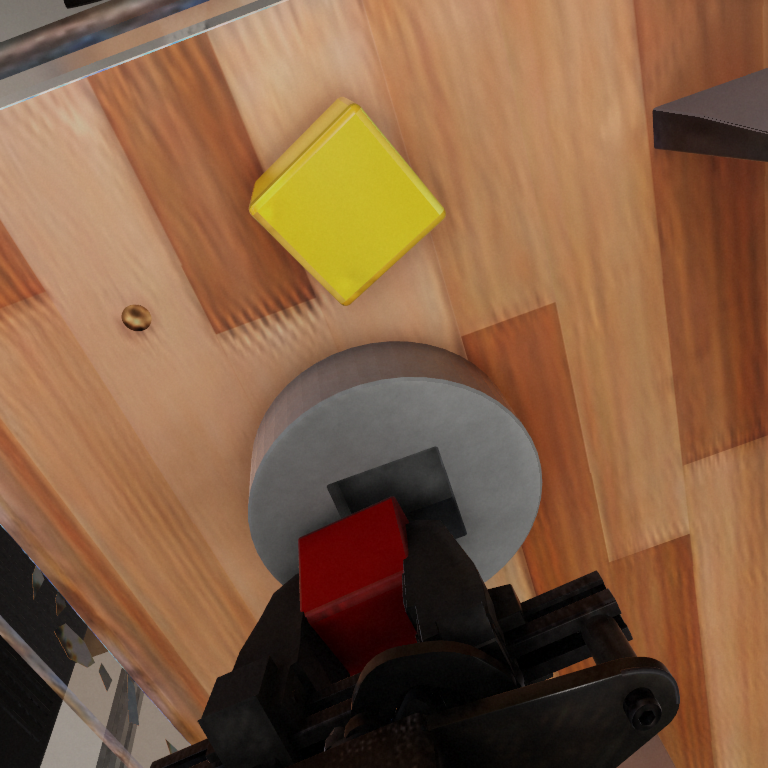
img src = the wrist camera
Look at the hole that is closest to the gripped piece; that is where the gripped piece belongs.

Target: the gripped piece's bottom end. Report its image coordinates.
(367, 550)
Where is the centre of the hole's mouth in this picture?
(399, 511)
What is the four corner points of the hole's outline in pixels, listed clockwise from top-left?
(325, 485), (437, 445), (467, 534), (365, 570)
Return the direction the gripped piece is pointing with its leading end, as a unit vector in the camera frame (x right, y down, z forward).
[-0.14, -0.47, 0.87]
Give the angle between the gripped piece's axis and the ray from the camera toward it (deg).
43
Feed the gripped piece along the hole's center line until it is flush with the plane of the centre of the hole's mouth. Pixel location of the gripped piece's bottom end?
(367, 548)
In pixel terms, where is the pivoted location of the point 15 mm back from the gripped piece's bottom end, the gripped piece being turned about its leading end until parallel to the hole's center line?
(375, 591)
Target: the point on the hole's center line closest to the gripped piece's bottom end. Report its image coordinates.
(400, 513)
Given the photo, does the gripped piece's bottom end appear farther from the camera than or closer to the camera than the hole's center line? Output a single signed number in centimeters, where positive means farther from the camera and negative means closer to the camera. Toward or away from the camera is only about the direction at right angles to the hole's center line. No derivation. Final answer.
1.0
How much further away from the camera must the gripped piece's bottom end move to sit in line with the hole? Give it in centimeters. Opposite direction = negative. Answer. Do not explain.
-1.0
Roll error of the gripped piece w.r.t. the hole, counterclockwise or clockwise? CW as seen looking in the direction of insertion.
counterclockwise
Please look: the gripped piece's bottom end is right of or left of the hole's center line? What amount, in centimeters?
1.1 cm left
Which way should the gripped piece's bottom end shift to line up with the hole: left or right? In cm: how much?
1.1 cm right
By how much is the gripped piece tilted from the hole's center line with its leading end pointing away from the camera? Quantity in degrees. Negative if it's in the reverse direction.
-1
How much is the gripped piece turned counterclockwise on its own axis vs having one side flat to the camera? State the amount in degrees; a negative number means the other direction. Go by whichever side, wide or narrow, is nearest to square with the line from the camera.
17
